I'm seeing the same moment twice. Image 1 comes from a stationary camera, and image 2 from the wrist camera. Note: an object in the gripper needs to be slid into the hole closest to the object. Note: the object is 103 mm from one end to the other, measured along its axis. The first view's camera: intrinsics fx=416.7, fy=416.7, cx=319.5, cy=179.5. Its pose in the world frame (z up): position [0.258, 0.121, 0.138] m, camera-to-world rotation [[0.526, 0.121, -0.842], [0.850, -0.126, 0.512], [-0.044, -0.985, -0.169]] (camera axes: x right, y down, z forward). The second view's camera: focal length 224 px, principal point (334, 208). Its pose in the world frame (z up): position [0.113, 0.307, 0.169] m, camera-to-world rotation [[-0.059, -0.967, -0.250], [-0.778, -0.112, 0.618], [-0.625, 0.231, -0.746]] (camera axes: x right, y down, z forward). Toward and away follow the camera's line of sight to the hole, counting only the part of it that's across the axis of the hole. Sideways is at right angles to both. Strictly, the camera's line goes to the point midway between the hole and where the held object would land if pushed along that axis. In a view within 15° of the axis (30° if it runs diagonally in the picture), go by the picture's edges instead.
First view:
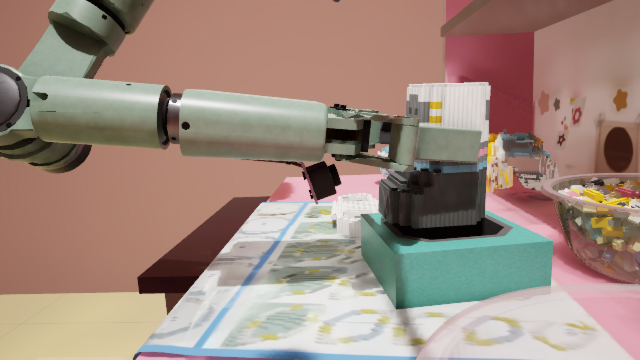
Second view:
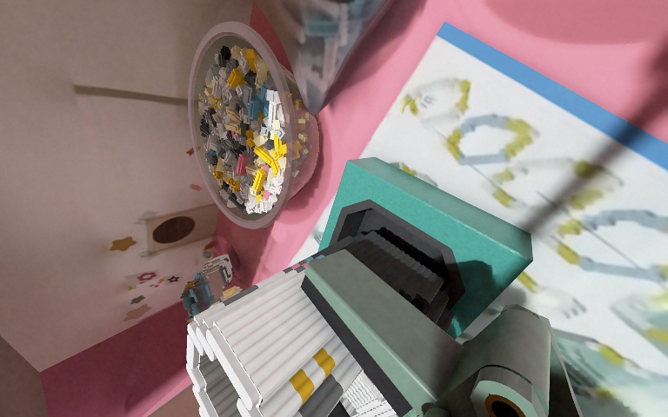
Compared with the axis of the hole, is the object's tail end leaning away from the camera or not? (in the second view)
no

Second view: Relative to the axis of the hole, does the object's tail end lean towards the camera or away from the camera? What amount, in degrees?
towards, 3.0°

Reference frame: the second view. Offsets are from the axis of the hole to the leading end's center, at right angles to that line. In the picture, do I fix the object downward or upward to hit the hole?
Fix it upward in the picture.
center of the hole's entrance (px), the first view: (445, 224)
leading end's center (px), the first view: (429, 213)
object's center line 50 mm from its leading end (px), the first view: (431, 153)
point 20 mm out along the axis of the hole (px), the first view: (445, 200)
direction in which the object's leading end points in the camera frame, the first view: [0.02, 0.97, 0.22]
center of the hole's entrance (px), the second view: (383, 265)
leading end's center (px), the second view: (384, 289)
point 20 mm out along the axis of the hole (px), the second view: (368, 279)
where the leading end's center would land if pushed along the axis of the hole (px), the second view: (389, 283)
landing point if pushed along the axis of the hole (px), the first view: (429, 222)
